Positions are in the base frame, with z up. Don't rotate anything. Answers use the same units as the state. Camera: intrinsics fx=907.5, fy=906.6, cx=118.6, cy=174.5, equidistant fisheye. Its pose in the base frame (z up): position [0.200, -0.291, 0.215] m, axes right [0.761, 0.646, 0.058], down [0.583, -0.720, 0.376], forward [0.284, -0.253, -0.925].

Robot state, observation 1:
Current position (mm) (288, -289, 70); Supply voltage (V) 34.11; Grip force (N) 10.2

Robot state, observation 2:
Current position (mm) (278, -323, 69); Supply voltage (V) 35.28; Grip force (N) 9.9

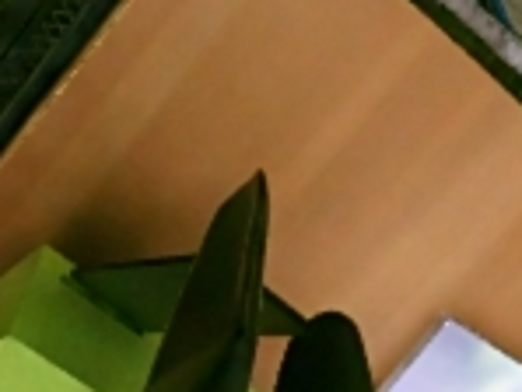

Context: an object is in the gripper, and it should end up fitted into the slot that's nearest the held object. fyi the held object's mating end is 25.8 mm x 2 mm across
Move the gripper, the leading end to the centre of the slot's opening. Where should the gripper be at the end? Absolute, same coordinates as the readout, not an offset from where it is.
(278, -325, 69)
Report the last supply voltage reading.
35.28 V
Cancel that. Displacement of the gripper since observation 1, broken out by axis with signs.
(-10, -34, -1)
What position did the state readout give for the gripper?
(278, -323, 69)
